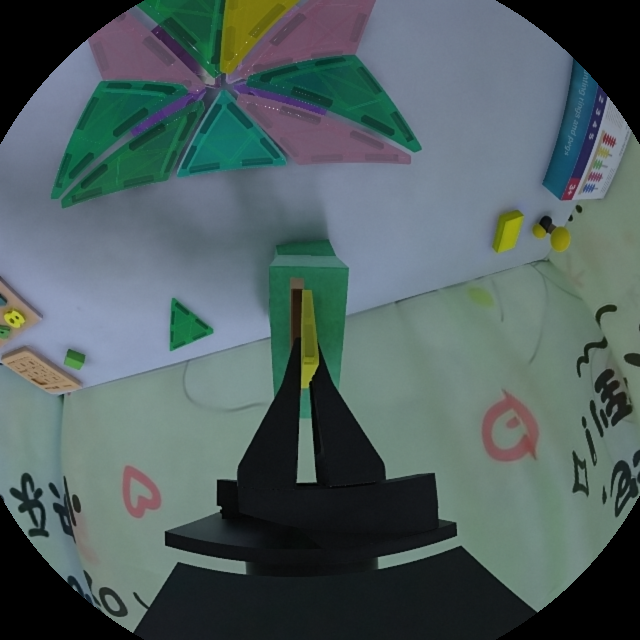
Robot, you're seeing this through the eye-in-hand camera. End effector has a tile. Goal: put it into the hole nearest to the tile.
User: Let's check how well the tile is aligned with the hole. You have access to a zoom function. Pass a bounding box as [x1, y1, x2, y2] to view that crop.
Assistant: [160, 230, 440, 510]
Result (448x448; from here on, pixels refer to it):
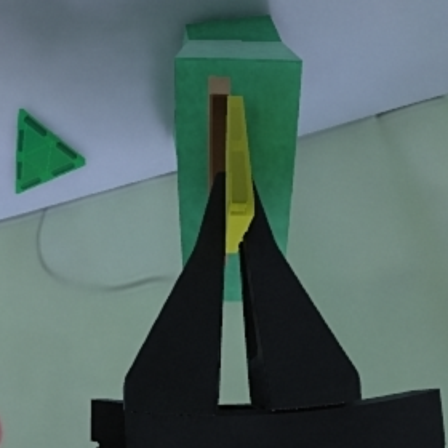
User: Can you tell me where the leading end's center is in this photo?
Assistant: [232, 180]
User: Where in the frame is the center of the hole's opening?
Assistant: [218, 181]
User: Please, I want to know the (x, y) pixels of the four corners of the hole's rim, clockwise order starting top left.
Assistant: [209, 93], [228, 93], [226, 253], [210, 253]
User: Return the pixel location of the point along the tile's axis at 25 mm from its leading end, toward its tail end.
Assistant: [233, 216]
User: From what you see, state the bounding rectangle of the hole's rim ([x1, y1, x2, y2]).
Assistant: [209, 93, 228, 253]
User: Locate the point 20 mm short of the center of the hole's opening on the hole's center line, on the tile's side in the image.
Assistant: [217, 206]
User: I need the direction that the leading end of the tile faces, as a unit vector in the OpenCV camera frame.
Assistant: [-0.06, -0.42, 0.90]
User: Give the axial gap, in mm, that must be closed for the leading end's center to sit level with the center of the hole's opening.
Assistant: 3 mm
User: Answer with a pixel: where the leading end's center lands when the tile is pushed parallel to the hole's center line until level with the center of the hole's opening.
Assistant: [232, 177]
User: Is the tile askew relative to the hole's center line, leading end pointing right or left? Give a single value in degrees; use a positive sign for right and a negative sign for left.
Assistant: 0
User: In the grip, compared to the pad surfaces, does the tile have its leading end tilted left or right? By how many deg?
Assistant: 1° right
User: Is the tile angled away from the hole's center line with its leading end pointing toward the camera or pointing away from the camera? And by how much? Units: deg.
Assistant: 4° toward
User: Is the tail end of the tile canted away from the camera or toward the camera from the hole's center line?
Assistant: away
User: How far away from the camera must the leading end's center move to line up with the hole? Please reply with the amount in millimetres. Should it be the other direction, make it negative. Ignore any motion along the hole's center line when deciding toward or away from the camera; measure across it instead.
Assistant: +2
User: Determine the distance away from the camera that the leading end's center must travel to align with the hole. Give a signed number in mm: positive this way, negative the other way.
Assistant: +2
